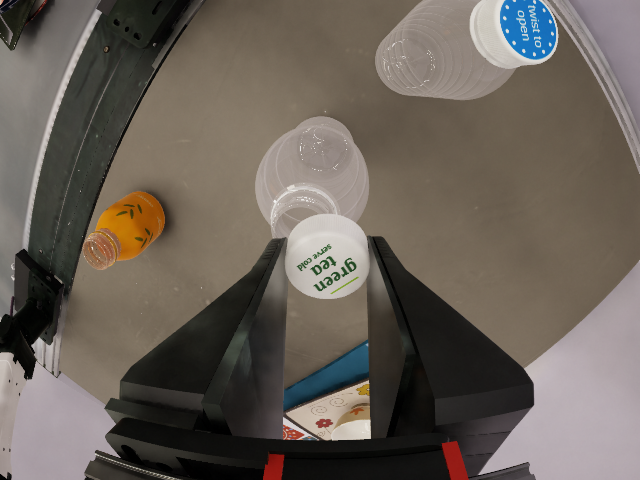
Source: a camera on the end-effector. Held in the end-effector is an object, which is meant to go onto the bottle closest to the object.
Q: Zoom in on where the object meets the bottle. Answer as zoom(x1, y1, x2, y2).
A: zoom(240, 130, 440, 330)
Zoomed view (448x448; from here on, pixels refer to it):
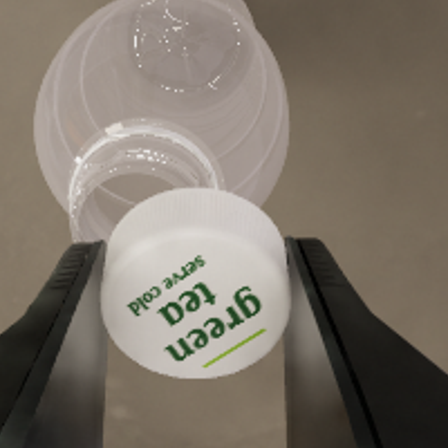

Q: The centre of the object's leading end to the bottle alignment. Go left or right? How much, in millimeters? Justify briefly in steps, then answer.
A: Leading end at [196, 266], bottle at [137, 230]
Gap along the axis ≈ 10.9 mm
Pushed straight on, it lands at [197, 238]
Its miss has a component of 60.5 px right
Scale that way ≈ 5.53 px/mm
Offset = 60.5 / 5.53 = 10.9 mm
So: Left, 10.9 mm

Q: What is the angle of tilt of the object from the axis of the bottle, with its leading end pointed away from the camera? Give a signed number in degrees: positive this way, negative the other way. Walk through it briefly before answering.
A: If it were straight, the object would be seen about 28° from end-on
It's seen about 35° from end-on
Its back end leans 35 - 28 = 7° farther from the camera, so its leading end points closer to the camera
So: -7

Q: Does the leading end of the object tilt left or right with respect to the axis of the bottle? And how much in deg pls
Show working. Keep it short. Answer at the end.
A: Leading end at [196, 266]
10 mm back along its center line: [195, 303]
If it were straight, that would be at [194, 297]
The difference has a component of 2.4 px right
At about 6.43 px/mm, that's 2.4 / 6.43 = 0.4 mm
Its back end leans asin(0.4 / 10) = 2° that way, so its leading end points left
So: Left, 2 degrees
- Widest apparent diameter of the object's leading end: 181 px
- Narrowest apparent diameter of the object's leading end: 149 px
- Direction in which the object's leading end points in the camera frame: [0.02, -0.55, 0.84]
